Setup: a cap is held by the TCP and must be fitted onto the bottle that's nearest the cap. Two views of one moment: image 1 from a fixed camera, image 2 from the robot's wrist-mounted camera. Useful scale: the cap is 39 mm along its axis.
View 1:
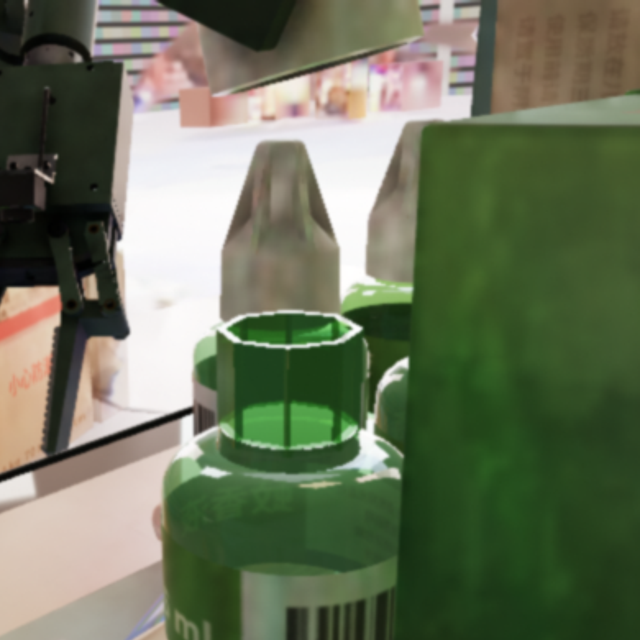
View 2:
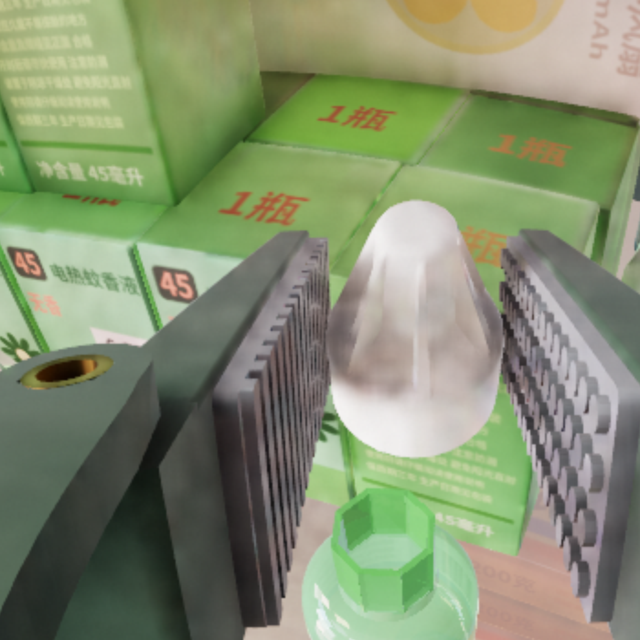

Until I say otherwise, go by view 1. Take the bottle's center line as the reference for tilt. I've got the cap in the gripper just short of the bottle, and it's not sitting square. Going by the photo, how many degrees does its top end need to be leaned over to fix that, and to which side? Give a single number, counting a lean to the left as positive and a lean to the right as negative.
-13°

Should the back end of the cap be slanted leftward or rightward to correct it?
It should be slanted rightward.

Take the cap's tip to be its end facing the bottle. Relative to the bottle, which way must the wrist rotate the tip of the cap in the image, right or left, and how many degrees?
Left, 13 degrees

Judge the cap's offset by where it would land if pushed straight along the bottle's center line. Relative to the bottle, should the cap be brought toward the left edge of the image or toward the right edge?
It should be brought toward the left edge.

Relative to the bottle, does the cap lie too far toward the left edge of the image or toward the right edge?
It lies too far toward the right edge.

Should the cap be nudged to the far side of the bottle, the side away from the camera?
Yes

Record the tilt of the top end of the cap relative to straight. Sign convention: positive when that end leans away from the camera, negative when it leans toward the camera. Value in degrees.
3°
